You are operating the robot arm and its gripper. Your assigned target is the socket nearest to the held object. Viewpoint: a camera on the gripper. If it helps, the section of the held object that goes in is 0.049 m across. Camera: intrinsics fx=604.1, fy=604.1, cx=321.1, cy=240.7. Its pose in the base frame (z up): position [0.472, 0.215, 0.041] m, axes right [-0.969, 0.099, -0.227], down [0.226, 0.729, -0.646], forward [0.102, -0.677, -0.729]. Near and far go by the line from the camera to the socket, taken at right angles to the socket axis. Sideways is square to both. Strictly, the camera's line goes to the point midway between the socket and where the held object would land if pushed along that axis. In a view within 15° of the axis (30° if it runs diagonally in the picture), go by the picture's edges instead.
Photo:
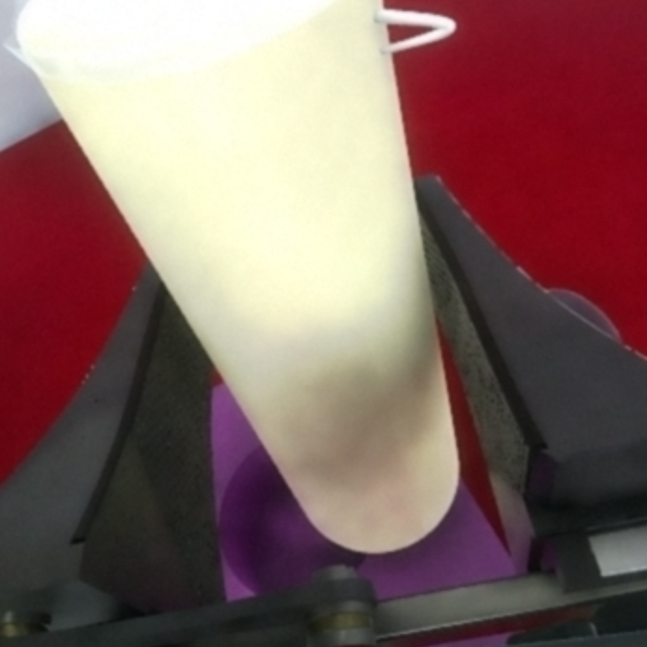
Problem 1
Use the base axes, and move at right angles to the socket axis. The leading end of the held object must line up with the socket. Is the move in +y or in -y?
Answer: +y

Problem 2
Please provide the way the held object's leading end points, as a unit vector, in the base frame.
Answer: [0.01, 0.08, -1.00]

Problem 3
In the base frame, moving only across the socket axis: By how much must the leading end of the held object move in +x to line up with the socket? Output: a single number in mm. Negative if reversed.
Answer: 26.5

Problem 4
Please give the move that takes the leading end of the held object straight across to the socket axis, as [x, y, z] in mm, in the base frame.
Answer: [26.5, 5.7, 0.0]

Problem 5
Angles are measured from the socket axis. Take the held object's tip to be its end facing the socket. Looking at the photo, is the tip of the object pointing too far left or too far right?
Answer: It's pointing too far left.

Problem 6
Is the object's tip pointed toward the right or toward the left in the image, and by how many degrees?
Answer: Toward the left, 2°

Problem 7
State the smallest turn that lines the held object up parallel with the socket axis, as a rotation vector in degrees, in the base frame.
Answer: [-5, 0, 0]

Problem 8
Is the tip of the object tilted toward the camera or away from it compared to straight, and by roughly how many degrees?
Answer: Toward the camera, 4°

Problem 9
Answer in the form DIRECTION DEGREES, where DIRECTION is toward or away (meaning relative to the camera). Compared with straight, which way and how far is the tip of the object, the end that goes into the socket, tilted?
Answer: toward 4

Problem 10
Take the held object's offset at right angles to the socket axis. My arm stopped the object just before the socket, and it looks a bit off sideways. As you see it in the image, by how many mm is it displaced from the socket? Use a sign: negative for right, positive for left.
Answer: -26.5 mm

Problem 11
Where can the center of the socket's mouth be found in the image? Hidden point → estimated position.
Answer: (297, 509)

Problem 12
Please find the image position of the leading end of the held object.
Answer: (376, 468)

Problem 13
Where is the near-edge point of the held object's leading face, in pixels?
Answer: (424, 538)

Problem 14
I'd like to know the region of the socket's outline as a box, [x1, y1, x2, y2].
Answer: [218, 430, 378, 603]

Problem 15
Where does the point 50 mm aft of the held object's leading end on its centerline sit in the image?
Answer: (342, 376)

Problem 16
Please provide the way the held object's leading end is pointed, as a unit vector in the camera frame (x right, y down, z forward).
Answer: [0.23, 0.71, 0.67]

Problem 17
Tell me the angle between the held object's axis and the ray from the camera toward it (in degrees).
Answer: 27 degrees

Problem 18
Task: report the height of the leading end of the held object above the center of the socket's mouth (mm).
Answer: 4.5 mm

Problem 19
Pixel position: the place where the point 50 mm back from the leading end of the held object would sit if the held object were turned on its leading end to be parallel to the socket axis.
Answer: (343, 391)
